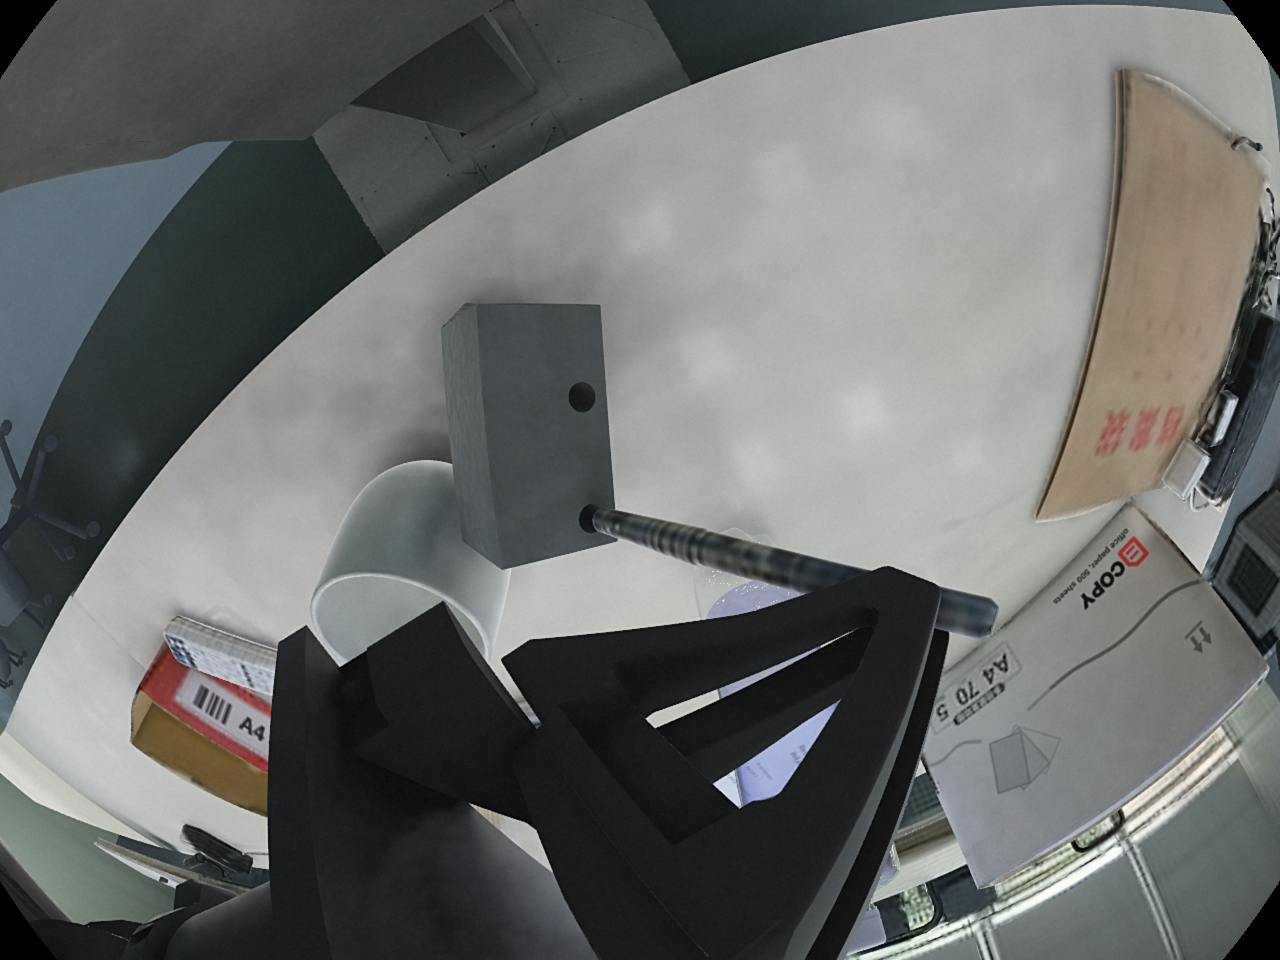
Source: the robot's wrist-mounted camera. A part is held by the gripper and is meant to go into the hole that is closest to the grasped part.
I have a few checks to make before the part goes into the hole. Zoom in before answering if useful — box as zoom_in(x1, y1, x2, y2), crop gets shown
zoom_in(570, 470, 670, 570)
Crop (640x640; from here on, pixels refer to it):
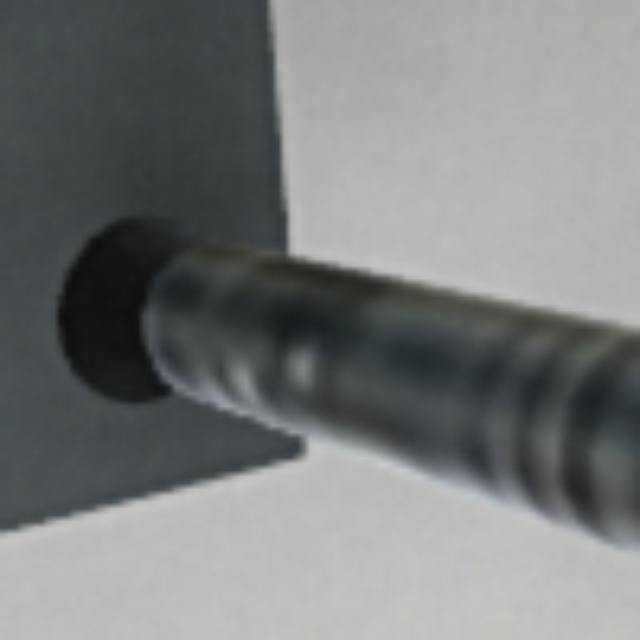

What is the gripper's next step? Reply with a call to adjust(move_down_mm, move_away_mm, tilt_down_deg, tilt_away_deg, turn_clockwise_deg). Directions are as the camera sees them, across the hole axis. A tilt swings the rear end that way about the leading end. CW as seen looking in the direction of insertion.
adjust(0.6, 0.0, 1, -5, 0)

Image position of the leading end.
[194, 314]

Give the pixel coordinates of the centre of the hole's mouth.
[141, 309]

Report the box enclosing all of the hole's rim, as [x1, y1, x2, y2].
[57, 213, 223, 405]

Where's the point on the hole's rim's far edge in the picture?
[219, 334]

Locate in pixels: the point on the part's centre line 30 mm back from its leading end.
[570, 419]

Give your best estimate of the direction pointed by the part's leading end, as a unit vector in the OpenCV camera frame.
[-0.65, -0.11, 0.75]

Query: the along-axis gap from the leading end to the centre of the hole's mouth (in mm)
5.2 mm

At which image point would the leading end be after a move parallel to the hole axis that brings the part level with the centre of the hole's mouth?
[145, 299]

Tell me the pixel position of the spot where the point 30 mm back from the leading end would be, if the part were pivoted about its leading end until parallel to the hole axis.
[527, 416]

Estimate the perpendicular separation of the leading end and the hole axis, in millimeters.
0.6 mm
